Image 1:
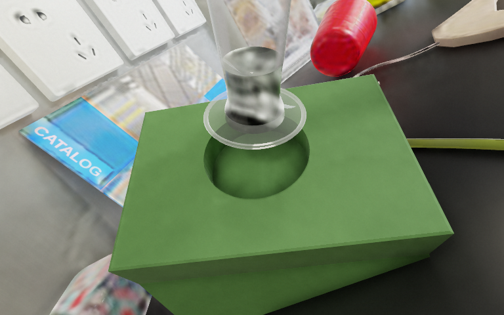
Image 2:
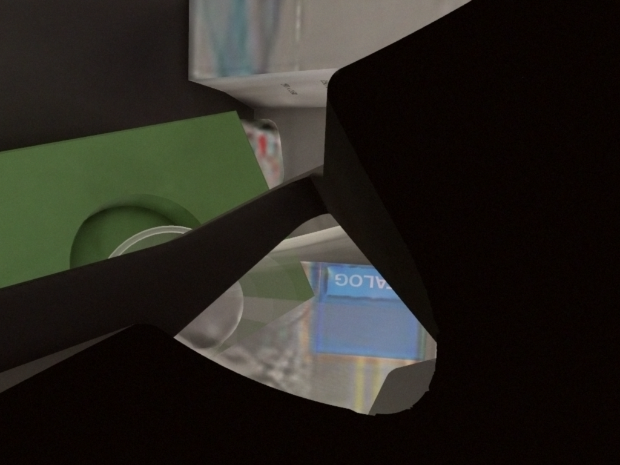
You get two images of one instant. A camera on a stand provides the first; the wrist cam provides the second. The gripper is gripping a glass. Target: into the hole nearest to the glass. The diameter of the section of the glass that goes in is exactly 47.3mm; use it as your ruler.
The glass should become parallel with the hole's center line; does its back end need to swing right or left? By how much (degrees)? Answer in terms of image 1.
Left, 8 deg
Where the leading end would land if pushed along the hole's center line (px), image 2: (160,302)
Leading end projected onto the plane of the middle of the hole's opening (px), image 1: (257,128)
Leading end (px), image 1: (254,114)

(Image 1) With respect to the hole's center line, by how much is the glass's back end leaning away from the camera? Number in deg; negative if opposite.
7

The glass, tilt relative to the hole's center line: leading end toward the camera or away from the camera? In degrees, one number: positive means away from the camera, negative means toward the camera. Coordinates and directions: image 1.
-7

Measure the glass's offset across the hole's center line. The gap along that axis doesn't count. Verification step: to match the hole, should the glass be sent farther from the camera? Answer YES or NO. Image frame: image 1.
NO

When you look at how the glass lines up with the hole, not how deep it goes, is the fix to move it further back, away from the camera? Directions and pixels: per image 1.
No
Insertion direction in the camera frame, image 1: [0.16, 0.57, 0.81]
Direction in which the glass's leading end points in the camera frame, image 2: [-0.58, 0.06, 0.81]
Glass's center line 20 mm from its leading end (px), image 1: (252,75)
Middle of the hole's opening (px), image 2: (150,263)
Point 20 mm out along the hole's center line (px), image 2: (173,251)
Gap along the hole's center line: 0.010 m
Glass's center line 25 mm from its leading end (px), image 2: (201,304)

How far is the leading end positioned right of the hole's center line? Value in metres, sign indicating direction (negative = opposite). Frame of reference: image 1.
0.004

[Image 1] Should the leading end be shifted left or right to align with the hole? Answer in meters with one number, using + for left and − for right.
0.004
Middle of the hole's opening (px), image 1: (255,150)
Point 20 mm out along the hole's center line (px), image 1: (247,121)
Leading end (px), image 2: (171,298)

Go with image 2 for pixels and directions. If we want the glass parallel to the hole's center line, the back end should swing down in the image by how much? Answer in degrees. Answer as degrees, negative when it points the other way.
-8

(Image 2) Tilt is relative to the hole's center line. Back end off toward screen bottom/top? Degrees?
Toward screen bottom, 8°
